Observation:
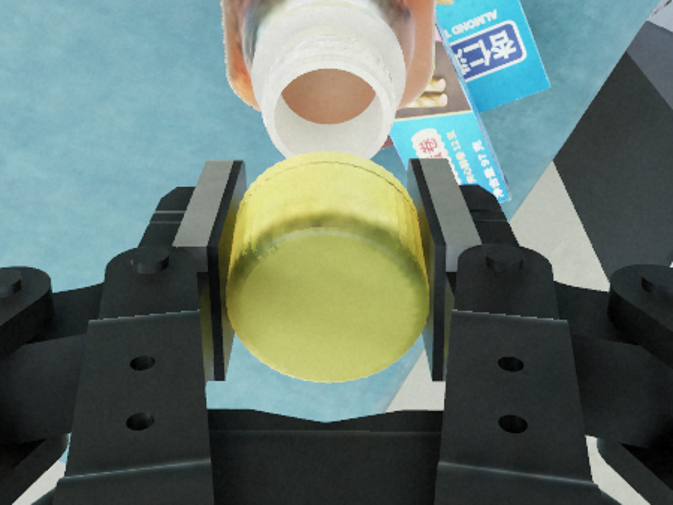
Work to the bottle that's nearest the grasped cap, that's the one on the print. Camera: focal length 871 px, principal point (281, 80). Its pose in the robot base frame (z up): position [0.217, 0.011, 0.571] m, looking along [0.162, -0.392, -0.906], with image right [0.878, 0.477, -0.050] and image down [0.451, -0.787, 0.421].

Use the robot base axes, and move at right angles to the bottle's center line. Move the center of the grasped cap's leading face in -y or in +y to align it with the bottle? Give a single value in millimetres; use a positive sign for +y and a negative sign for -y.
+5
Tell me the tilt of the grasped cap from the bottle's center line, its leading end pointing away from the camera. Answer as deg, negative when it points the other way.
0
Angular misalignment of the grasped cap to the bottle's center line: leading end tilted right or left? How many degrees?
0 degrees
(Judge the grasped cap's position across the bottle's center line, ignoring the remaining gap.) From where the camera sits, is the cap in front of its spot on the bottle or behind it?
behind
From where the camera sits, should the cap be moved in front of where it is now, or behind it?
in front
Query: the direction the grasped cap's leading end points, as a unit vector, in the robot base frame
[-0.01, 0.00, -1.00]
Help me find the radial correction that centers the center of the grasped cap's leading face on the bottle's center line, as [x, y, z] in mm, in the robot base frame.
[-2.7, 5.4, 0.0]
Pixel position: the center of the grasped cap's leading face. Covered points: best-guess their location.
(326, 227)
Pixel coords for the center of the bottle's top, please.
(328, 118)
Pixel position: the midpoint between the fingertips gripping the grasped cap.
(326, 223)
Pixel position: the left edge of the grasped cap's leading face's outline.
(236, 226)
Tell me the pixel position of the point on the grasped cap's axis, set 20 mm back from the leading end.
(327, 304)
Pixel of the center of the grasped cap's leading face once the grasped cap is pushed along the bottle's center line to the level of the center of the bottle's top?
(327, 145)
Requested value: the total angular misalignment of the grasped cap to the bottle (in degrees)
0 degrees
